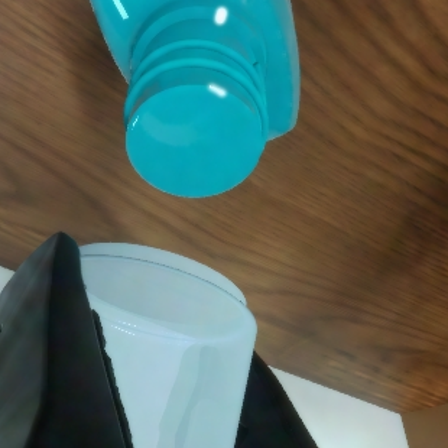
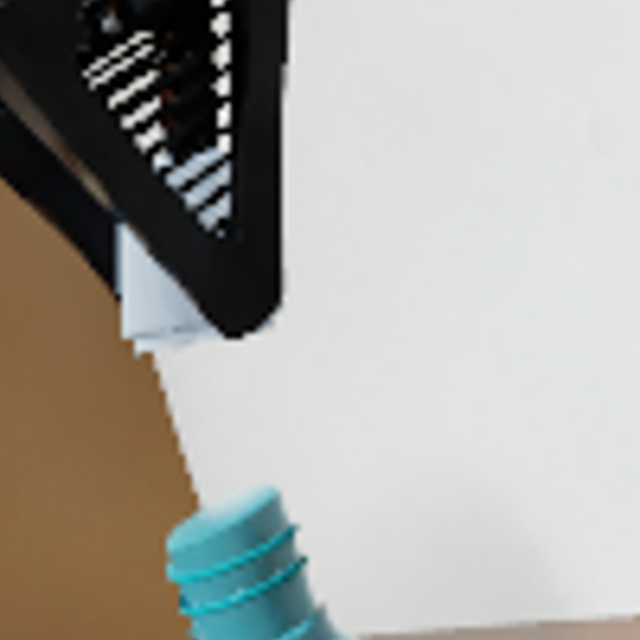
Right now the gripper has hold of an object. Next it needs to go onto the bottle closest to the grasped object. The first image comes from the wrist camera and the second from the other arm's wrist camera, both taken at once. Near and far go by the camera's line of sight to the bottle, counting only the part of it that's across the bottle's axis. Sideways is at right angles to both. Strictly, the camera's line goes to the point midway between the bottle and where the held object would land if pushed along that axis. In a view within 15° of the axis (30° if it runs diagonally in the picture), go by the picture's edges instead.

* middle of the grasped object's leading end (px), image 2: (204, 341)
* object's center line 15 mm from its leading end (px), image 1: (130, 379)
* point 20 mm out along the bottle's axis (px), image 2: (190, 407)
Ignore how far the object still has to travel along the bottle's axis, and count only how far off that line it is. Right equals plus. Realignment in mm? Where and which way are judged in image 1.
4.8 mm
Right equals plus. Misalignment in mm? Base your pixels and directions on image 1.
-4.8 mm
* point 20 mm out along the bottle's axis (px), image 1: (188, 229)
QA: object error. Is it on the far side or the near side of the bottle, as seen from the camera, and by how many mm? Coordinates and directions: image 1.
Far side, 4.5 mm
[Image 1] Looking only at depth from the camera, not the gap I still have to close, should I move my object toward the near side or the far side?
Toward the near side.
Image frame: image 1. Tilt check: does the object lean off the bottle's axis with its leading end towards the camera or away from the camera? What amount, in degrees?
towards, 12°
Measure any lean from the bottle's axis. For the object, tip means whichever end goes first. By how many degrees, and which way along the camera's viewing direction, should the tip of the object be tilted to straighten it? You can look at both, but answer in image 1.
12° away from the camera
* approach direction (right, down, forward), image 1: [0.07, -0.82, 0.56]
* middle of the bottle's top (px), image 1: (192, 151)
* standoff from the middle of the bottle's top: 29.7 mm
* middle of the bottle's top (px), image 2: (221, 511)
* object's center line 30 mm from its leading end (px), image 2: (197, 170)
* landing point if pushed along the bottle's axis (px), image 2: (248, 495)
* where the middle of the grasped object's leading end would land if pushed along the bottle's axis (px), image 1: (167, 167)
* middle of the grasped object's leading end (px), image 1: (154, 290)
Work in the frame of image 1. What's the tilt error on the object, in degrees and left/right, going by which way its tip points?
9° right
